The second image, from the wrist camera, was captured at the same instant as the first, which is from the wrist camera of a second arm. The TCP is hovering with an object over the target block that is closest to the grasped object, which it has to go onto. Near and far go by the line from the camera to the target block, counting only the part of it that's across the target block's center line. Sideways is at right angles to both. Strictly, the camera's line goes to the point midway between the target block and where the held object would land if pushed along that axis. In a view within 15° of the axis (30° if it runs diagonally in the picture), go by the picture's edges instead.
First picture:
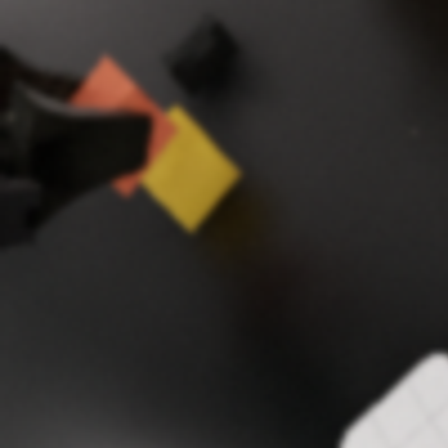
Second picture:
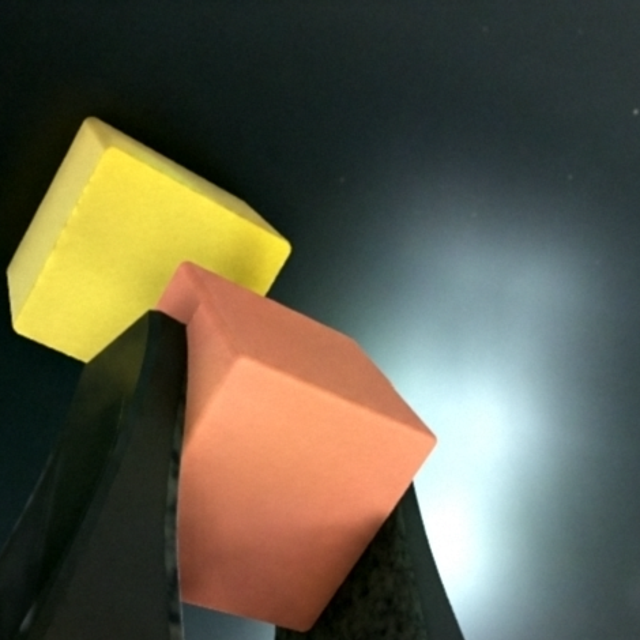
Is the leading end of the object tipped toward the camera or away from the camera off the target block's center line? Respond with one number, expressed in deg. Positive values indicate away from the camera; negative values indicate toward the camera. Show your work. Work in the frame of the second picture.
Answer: Leading end at (218, 393)
30 mm back along its center line: (277, 500)
If it were straight, that would be at (268, 484)
The difference has a component of 19.0 px away from the camera
At about 6.32 px/mm, that's 19.0 / 6.32 = 3.0 mm
Its back end leans asin(3.0 / 30) = 6° that way, so its leading end points toward the camera
Answer: -6
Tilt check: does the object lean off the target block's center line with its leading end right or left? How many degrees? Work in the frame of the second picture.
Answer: 0 degrees
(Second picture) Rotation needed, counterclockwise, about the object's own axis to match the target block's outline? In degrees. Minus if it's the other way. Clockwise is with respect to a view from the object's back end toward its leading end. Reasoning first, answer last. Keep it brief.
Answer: Across its leading end, its midline runs from (165, 480) to (274, 300)
Matched to the target block, that would run from (164, 480) to (275, 300)
So it's rolled about 1° counterclockwise
Answer: -1
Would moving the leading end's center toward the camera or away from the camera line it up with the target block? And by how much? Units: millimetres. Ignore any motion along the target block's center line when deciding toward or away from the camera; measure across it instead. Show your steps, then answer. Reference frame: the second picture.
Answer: The second picture: leading end at (218, 393), target block at (156, 286)
The first picture: leading end at (138, 147), target block at (163, 147)
Let g be the gap along the axis, d the offset away from the second picture's camera, and s the offset to the right in the second picture
s ≈ 0.4 mm
In the second picture it looks 19.1 mm out along the axis: 0.34 g + 0.94 d = 19.1
In the first picture it looks 8.6 mm out along the axis: 0.85 g - 0.44 d - 0.29 s = 8.6
Solving: g = 17.5 mm, d = 14.0 mm
Answer: toward, 14.0 mm
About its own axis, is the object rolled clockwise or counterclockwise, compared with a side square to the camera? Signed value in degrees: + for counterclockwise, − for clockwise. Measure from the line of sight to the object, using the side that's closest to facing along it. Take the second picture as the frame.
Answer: 35
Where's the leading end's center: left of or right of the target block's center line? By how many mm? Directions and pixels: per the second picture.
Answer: right, 0.4 mm
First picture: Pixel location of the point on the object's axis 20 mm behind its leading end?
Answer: (111, 122)
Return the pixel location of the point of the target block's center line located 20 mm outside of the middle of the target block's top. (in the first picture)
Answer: (138, 119)
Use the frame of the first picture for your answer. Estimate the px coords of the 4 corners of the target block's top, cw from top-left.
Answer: (175, 103), (204, 132), (151, 194), (125, 162)
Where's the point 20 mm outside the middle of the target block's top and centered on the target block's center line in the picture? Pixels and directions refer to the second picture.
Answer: (178, 327)
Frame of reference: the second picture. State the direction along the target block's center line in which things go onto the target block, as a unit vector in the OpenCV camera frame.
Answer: [-0.31, -0.40, 0.86]
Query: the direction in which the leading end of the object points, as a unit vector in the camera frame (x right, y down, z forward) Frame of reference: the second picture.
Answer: [-0.35, -0.47, 0.81]
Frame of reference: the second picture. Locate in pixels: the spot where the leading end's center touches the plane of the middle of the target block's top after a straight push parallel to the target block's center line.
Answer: (196, 353)
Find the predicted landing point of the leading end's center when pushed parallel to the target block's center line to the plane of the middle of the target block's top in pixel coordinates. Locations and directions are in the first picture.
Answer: (161, 171)
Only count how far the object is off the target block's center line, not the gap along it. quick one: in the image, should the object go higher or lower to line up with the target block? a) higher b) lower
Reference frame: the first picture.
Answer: a
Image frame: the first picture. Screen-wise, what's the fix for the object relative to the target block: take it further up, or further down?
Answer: Take it further up on the screen.
